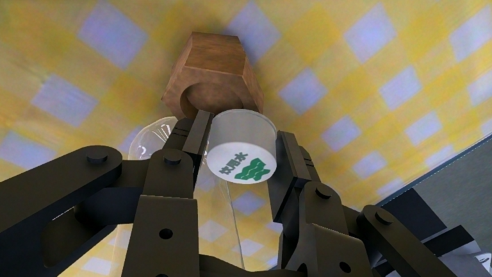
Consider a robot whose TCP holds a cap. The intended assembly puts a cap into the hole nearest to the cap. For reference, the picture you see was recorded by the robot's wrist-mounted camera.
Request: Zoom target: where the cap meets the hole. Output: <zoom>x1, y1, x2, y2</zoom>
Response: <zoom>160, 0, 380, 220</zoom>
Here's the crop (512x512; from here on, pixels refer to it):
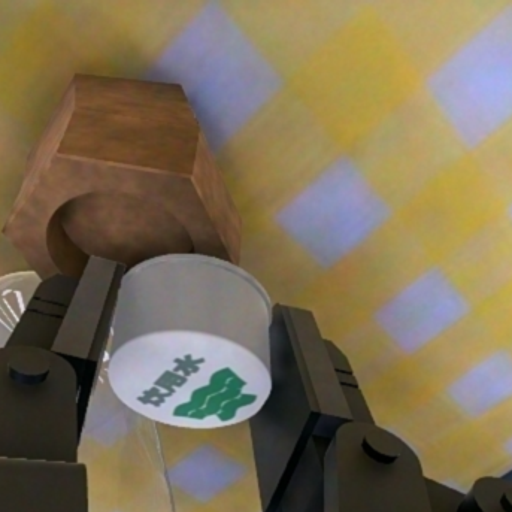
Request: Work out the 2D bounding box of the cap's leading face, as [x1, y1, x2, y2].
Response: [114, 253, 272, 357]
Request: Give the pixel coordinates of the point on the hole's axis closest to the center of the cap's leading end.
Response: (107, 304)
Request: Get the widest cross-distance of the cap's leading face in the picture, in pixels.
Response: 158 px
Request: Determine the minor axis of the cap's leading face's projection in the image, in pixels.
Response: 103 px
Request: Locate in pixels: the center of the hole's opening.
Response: (120, 252)
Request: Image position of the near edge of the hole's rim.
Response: (127, 192)
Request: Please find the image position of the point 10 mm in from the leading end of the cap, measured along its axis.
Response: (187, 350)
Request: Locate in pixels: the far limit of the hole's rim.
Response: (114, 300)
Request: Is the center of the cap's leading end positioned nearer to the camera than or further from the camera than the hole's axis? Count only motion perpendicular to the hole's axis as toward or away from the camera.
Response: nearer
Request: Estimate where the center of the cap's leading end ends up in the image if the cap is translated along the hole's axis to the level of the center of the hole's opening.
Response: (199, 256)
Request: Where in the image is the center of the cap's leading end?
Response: (192, 310)
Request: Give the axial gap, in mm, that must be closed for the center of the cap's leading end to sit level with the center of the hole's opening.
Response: 15.4 mm
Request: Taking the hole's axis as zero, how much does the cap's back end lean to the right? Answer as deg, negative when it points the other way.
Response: 0
